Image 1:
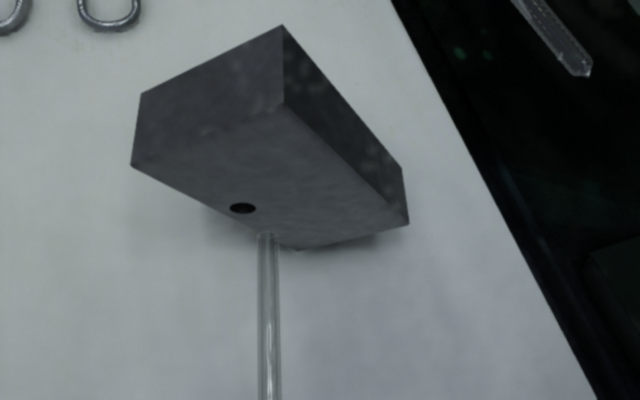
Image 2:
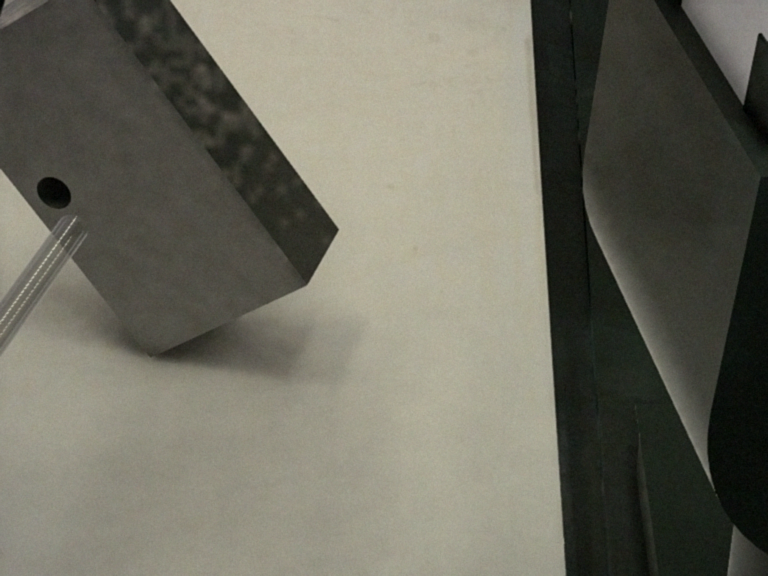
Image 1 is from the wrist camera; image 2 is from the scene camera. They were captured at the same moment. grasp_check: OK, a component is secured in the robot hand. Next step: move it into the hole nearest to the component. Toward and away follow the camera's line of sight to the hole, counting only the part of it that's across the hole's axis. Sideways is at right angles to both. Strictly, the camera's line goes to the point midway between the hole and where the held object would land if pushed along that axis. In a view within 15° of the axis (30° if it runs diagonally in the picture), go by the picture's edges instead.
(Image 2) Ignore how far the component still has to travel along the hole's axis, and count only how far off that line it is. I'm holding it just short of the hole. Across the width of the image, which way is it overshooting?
To the right.

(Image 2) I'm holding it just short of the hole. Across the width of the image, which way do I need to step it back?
To the left.
